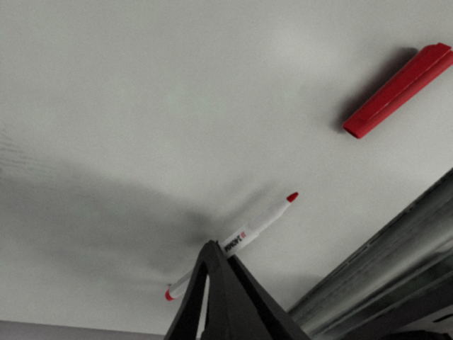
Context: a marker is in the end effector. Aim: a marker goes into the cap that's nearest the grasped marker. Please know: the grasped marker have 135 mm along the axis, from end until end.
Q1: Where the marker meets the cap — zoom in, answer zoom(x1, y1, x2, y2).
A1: zoom(250, 100, 420, 270)
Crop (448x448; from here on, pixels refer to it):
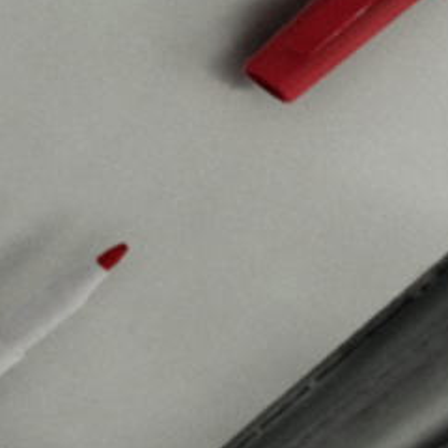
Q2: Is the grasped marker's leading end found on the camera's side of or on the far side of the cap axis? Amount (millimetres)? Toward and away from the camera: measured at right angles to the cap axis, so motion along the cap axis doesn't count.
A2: Can't tell exactly from this view: probably between 10.0 mm to the camera's side and 0.0 mm. I'd look again from closer, or from another side.
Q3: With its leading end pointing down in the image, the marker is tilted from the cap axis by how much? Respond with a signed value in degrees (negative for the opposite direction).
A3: 1
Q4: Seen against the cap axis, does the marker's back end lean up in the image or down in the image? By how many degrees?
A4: 1° up
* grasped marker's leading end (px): [126, 244]
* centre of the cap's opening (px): [265, 85]
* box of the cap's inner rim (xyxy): [244, 69, 286, 101]
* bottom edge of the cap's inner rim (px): [286, 102]
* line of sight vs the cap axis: 82°
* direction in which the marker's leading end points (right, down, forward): [0.64, -0.68, -0.37]
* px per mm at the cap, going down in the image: 5.7
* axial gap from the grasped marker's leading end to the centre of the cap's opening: 38.5 mm
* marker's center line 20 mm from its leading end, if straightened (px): [59, 301]
